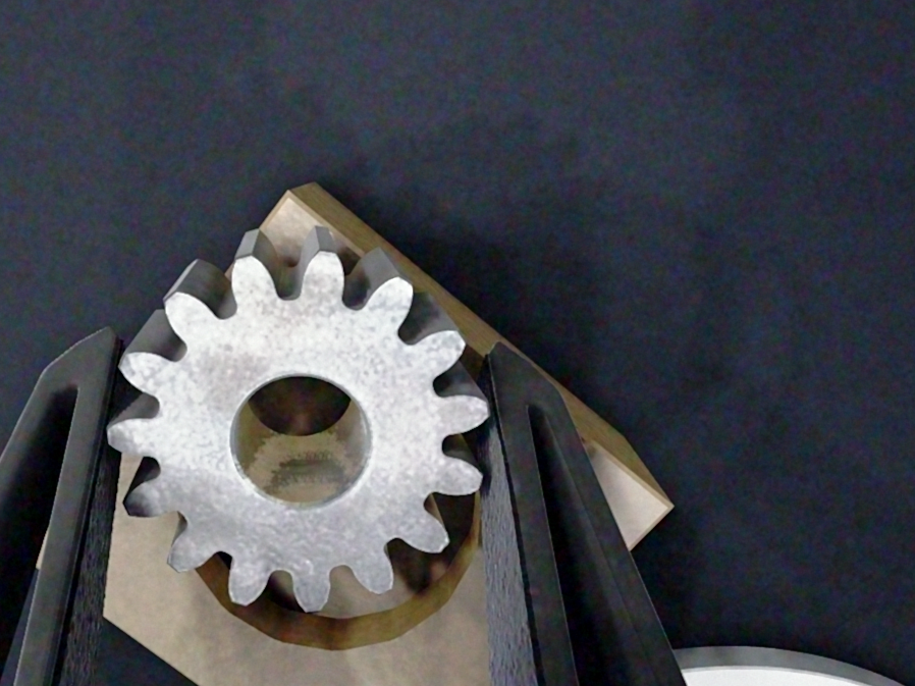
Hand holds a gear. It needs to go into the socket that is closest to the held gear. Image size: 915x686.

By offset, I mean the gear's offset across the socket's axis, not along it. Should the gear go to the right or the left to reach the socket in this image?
The right
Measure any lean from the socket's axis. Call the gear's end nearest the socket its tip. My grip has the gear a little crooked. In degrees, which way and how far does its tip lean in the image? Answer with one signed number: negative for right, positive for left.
7.1°
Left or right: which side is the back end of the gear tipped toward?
Right
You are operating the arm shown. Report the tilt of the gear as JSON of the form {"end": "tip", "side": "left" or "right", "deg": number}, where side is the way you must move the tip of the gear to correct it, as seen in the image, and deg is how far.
{"end": "tip", "side": "right", "deg": 7.1}
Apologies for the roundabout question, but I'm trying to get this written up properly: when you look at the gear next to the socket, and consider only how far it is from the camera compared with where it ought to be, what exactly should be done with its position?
Move it farther from the camera
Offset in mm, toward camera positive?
18.4 mm
